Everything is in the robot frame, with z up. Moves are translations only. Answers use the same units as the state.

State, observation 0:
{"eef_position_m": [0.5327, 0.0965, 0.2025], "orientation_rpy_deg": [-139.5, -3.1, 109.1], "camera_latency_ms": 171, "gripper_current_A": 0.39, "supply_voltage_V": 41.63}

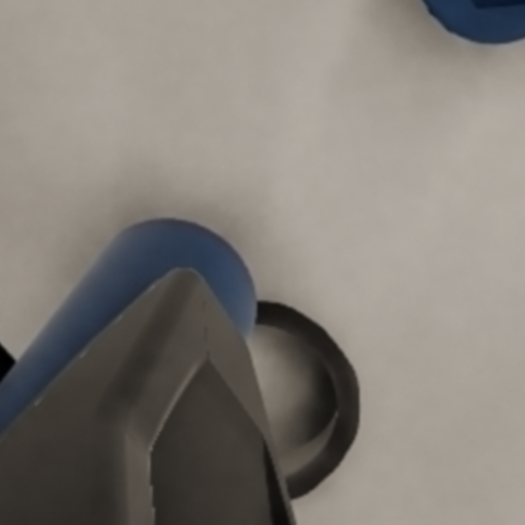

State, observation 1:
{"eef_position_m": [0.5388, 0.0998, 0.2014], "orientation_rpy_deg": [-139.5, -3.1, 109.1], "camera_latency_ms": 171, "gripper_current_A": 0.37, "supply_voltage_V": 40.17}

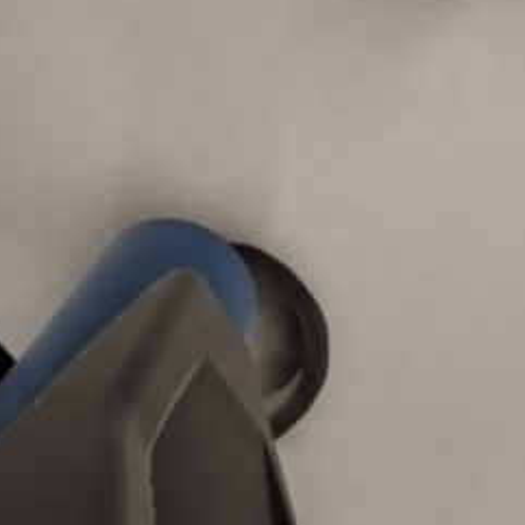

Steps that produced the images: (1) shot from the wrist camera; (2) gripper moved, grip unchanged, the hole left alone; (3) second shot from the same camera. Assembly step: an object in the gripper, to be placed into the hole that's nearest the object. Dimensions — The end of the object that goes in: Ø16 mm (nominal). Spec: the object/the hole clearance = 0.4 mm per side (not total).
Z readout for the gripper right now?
0.2014 m
